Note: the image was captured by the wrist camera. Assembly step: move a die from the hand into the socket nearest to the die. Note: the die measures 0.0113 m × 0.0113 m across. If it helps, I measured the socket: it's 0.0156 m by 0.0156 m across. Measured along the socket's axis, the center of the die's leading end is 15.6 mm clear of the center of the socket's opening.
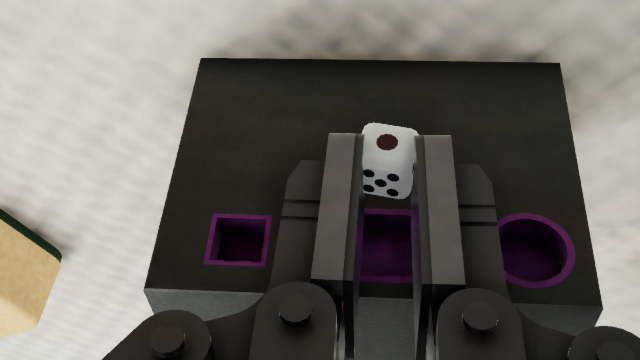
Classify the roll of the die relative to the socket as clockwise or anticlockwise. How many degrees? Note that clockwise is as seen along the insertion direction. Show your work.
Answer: Across its leading end, its midline runs from (359, 174) to (413, 183)
Matched to the socket, that would run from (359, 177) to (413, 179)
So it's rolled about 11° clockwise
So: Clockwise, 11 degrees
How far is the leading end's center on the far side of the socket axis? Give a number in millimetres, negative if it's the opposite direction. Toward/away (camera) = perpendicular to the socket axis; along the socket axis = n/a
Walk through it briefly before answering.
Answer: Leading end at (386, 178), socket at (381, 244)
Gap along the axis ≈ 15.6 mm
Pushed straight in, it lands at (384, 223)
Its miss has a component of 20.8 px further from the camera
Scale that way ≈ 3.85 px/mm
Offset = 20.8 / 3.85 = 5.4 mm
So: 5.4
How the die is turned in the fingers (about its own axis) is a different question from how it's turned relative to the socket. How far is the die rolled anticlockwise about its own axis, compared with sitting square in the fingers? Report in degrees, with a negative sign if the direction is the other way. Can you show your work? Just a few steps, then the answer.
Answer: Across its leading end, its midline runs from (359, 174) to (413, 183)
Square in the fingers, that would run from (359, 178) to (413, 179)
So it's rolled about 11° clockwise
So: -11
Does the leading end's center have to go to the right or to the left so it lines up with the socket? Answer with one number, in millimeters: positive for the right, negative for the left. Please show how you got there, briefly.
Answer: Leading end at (386, 178), socket at (381, 244)
Gap along the axis ≈ 15.6 mm
Pushed straight in, it lands at (384, 223)
Its miss has a component of 2.6 px to the right
Scale that way ≈ 4.67 px/mm
Offset = 2.6 / 4.67 = 0.6 mm
So: -0.6
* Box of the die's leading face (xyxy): [353, 153, 418, 204]
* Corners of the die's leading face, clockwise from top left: (365, 153), (418, 162), (408, 204), (353, 194)
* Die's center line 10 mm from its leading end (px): (387, 146)
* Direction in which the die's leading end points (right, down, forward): [0.05, 0.61, 0.79]
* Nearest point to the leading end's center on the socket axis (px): (382, 200)
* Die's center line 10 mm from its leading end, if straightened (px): (387, 146)
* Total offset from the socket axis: 5.4 mm
